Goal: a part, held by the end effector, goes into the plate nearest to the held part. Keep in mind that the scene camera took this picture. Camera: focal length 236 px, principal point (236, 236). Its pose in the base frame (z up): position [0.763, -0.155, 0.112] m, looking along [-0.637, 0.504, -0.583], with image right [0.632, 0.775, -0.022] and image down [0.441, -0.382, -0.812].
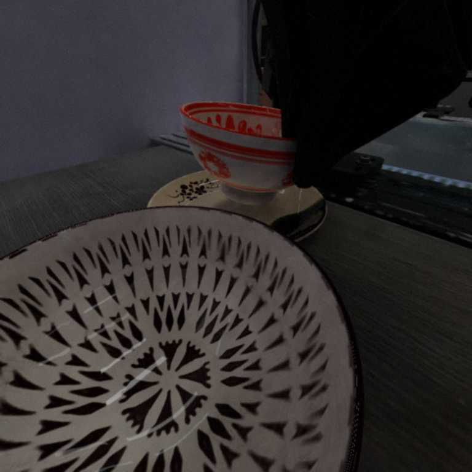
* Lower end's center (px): (248, 192)
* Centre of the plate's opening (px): (235, 197)
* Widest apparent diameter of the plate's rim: 173 px
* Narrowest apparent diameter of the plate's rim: 80 px
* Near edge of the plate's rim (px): (233, 249)
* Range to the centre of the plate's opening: 21.0 cm
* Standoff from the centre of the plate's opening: 4.3 mm
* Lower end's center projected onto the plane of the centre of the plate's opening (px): (248, 196)
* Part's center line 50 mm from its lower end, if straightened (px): (249, 130)
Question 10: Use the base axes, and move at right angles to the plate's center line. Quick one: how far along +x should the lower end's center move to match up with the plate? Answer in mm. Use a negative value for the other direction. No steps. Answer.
-6.4
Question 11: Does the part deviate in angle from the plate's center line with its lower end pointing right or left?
Left
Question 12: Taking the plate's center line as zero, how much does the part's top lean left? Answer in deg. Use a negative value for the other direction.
-8.1
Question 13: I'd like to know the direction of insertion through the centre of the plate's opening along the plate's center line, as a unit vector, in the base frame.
[0.00, 0.00, -1.00]
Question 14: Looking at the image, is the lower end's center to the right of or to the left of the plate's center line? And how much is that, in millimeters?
Right, 11.2 mm
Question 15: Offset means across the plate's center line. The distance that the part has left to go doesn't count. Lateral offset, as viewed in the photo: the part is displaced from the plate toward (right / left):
Right
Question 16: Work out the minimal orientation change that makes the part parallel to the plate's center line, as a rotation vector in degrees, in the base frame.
[6, -6, 0]
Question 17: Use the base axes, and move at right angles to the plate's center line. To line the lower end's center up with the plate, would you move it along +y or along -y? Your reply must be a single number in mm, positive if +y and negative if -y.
-9.3
